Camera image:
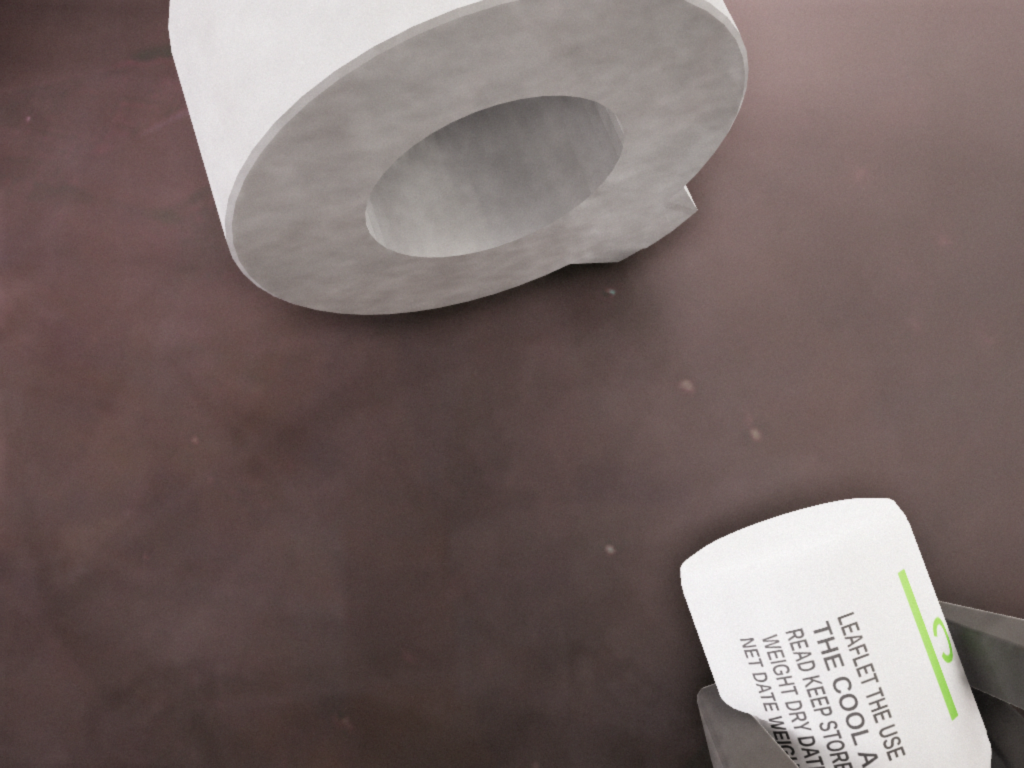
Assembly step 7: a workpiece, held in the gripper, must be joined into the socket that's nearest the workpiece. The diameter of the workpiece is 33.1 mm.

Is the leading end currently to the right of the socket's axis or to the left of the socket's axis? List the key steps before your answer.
Leading end at (782, 529), socket at (496, 184)
Gap along the axis ≈ 57.8 mm
Pushed straight in, it lands at (635, 195)
Its miss has a component of 123.2 px to the right
Scale that way ≈ 6.59 px/mm
Offset = 123.2 / 6.59 = 18.7 mm
Answer: Right
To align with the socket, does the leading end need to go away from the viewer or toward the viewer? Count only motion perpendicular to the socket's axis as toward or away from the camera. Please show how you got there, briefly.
Leading end at (782, 529), socket at (496, 184)
Gap along the axis ≈ 57.8 mm
Pushed straight in, it lands at (635, 195)
Its miss has a component of 65.0 px away from the viewer
Scale that way ≈ 2.96 px/mm
Offset = 65.0 / 2.96 = 22.0 mm
Answer: Toward
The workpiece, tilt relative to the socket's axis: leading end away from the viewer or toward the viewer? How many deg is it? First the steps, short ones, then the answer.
If it were straight, the workpiece would be seen about 85° from end-on
It's seen about 99° from end-on
Its rear end leans 99 - 85 = 14° away from the viewer, so its leading end points toward the viewer
Answer: Toward, 14°
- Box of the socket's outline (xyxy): [365, 95, 623, 257]
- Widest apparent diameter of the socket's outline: 274 px
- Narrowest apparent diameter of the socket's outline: 133 px
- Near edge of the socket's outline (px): (458, 119)
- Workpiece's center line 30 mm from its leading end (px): (855, 728)
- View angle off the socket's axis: 62°
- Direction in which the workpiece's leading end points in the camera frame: [-0.33, -0.94, 0.06]
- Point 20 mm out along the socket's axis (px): (544, 305)
